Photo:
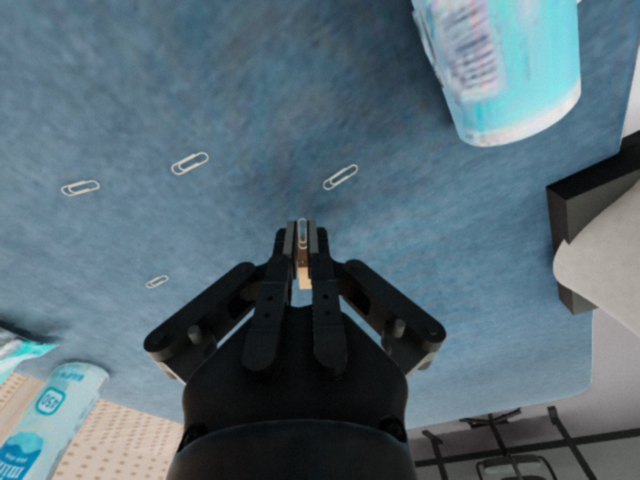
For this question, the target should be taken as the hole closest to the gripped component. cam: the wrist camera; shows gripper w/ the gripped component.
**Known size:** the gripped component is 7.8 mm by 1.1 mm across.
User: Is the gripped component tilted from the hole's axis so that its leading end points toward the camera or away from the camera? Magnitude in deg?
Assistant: away, 2.0 deg

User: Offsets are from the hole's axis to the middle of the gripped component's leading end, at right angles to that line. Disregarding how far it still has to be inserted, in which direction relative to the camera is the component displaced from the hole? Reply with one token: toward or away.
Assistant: away

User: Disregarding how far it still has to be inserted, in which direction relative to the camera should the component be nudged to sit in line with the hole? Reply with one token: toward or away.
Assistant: toward

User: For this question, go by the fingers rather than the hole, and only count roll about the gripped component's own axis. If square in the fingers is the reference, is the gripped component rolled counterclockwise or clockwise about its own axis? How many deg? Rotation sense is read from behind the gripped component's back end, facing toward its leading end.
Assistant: Can't tell exactly from this view: probably between 17.0 deg clockwise and 17.0 deg counterclockwise. A closer look or another angle would help.

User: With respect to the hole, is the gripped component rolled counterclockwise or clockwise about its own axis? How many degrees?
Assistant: Hard to tell from this view: probably between 22.0 deg clockwise and 11.0 deg counterclockwise. A closer look or another angle would help.

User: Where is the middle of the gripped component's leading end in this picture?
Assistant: (303, 248)

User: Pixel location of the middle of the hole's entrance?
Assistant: (308, 261)

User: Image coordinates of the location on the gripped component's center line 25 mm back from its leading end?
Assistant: (301, 222)

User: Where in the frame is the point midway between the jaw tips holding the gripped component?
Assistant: (302, 237)

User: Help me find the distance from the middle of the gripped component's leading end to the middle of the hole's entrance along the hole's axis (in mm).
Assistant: 9.6 mm

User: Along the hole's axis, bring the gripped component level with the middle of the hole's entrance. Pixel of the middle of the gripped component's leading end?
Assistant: (304, 257)

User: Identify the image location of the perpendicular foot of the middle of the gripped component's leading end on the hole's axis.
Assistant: (307, 252)
